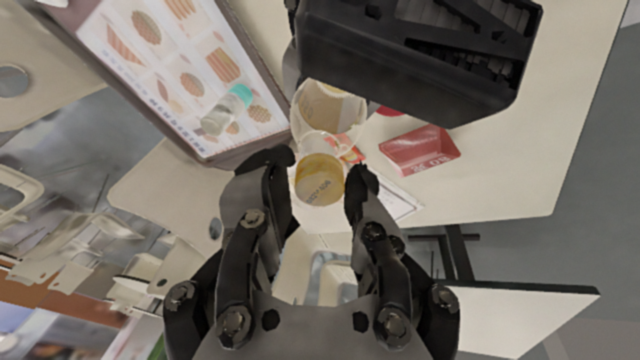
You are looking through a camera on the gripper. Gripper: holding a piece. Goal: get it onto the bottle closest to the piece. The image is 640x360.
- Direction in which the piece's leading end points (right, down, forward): [0.00, -0.71, 0.71]

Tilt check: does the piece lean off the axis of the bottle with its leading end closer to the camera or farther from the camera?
Farther

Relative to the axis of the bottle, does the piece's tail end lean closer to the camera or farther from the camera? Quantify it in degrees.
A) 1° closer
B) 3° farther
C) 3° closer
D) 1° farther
C
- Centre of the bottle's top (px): [315, 164]
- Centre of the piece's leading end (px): [319, 171]
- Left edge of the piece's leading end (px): [296, 167]
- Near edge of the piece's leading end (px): [324, 152]
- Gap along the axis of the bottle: 4.5 mm

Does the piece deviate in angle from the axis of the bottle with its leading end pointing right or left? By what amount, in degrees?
Left, 9°

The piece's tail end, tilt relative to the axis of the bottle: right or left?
Right
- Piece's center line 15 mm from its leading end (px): [319, 189]
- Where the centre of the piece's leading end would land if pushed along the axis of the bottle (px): [320, 166]
